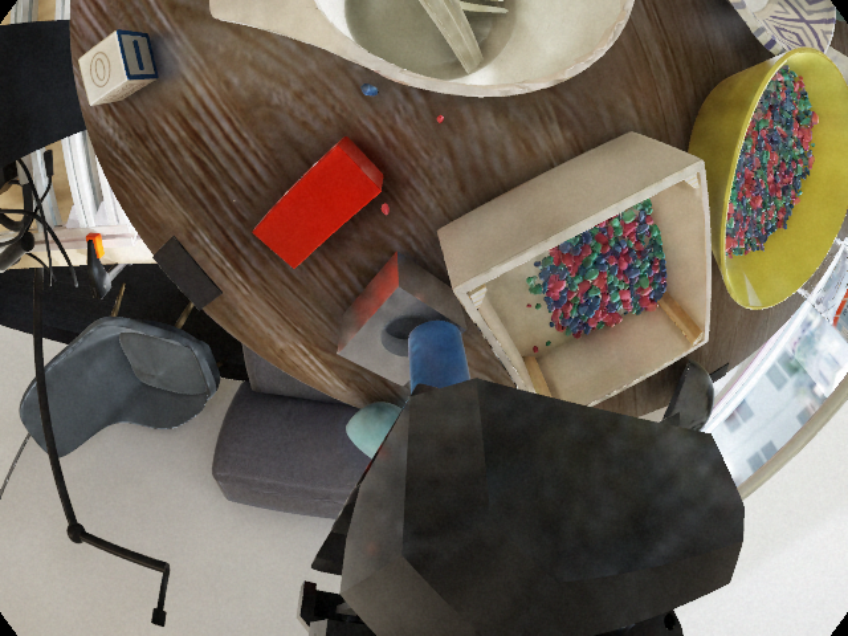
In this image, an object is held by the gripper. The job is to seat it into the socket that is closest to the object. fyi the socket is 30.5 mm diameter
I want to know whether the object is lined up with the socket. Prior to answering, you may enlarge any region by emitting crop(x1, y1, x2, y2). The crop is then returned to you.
crop(360, 270, 540, 450)
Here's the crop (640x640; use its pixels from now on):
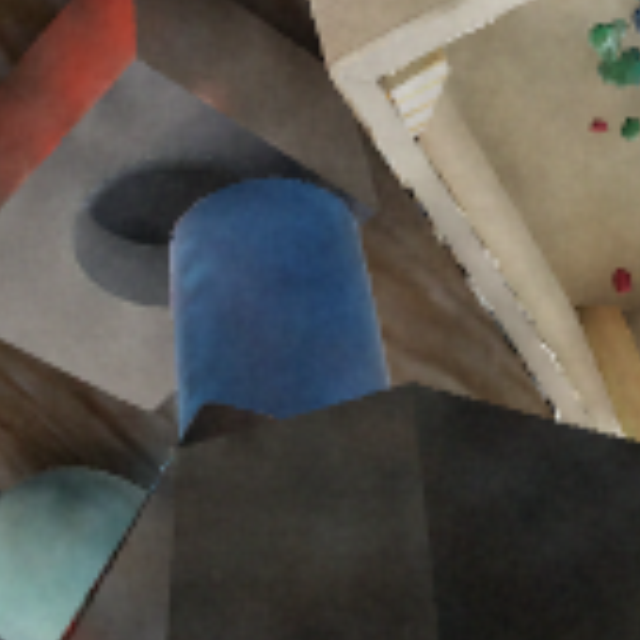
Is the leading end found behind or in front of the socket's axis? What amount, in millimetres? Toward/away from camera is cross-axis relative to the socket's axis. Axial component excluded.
3.3 mm behind
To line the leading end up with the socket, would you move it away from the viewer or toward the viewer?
toward
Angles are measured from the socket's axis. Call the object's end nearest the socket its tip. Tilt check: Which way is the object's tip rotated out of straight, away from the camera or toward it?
The tip is rotated 3.4° toward the camera.
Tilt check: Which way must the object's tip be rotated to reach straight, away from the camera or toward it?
The tip must be rotated 3.4° away from the camera.
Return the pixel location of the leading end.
x=264, y=246
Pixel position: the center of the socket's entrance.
x=171, y=236
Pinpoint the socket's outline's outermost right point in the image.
x=270, y=225
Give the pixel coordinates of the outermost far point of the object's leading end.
x=269, y=309
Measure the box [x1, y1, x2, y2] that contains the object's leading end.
[169, 175, 359, 310]
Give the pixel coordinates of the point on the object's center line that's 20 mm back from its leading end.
x=277, y=344
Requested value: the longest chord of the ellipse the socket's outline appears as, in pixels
199
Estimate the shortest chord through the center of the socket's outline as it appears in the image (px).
149
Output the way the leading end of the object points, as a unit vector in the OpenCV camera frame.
[-0.07, -0.66, 0.75]
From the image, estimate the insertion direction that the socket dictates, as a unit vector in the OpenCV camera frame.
[-0.08, -0.62, 0.78]
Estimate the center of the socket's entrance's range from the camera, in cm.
19.4 cm
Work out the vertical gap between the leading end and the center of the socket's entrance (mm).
1.1
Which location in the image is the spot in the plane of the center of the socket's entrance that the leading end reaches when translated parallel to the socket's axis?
x=263, y=241
